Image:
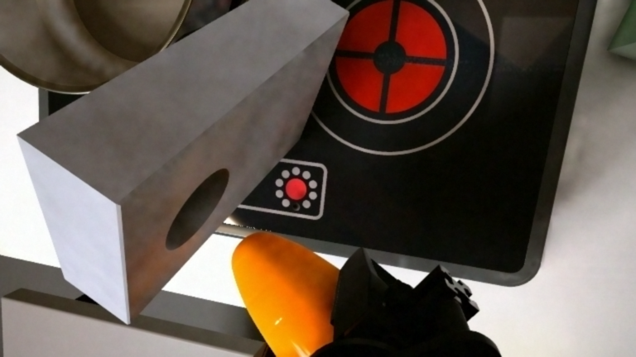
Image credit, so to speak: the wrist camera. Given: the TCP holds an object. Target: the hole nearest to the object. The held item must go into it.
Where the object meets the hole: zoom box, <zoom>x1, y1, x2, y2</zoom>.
<zoom>90, 17, 430, 357</zoom>
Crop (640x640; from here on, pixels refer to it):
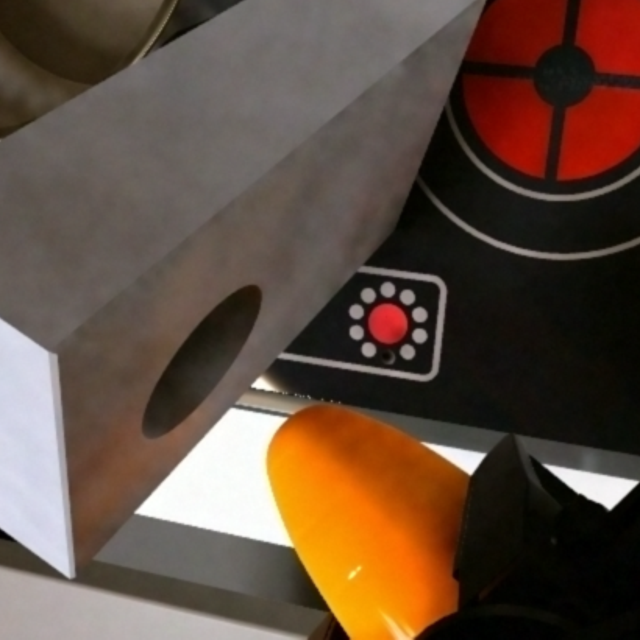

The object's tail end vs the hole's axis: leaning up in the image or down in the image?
Down

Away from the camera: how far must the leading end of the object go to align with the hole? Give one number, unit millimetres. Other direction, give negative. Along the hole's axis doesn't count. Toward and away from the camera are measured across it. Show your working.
Leading end at (285, 422), hole at (205, 361)
Gap along the axis ≈ 14.9 mm
Pushed straight in, it lands at (219, 377)
Its miss has a component of 20.1 px away from the camera
Scale that way ≈ 1.53 px/mm
Offset = 20.1 / 1.53 = 13.1 mm
Answer: -13.1

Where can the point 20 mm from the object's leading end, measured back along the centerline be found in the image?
(362, 501)

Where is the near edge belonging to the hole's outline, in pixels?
(181, 345)

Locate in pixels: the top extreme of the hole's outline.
(259, 288)

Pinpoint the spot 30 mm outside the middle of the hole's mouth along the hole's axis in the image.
(352, 461)

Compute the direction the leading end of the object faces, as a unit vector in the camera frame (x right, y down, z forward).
[-0.71, -0.69, 0.13]

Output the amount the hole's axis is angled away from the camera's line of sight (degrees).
74

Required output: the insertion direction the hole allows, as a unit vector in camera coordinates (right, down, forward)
[-0.83, -0.54, 0.10]

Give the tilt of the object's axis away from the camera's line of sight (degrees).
82

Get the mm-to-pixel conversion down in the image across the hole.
6.1

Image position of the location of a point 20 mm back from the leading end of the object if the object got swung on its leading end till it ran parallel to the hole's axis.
(376, 483)
